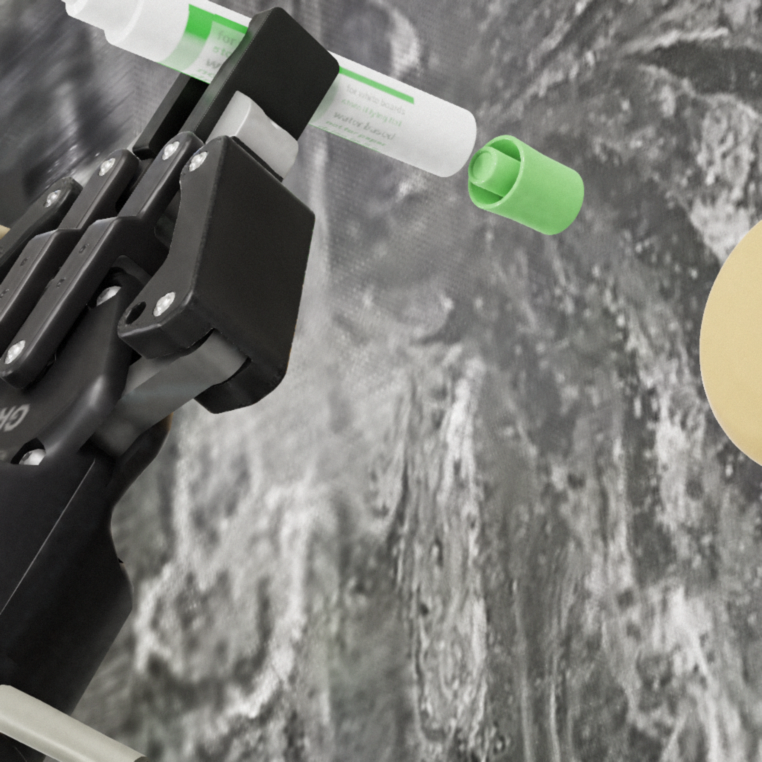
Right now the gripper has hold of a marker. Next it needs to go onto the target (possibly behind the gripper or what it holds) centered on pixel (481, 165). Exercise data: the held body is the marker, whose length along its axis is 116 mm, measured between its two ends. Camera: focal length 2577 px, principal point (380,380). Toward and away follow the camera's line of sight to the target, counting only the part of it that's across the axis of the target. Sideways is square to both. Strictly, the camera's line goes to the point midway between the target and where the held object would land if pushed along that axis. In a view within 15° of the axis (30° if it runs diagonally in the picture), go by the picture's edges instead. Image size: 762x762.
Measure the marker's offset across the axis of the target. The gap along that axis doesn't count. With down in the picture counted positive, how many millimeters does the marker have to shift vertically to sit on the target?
1.9 mm
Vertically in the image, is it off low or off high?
High
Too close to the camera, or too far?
Too far.
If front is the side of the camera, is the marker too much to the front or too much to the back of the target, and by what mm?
Too much to the back, 6.7 mm.
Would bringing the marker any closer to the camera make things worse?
No
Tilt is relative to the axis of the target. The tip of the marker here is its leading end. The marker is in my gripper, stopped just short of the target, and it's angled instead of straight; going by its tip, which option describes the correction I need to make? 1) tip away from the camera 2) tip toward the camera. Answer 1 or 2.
1
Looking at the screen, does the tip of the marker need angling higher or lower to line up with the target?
Lower
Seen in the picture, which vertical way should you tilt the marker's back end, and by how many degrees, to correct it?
Up, 2°
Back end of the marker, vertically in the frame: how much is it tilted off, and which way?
2°, down
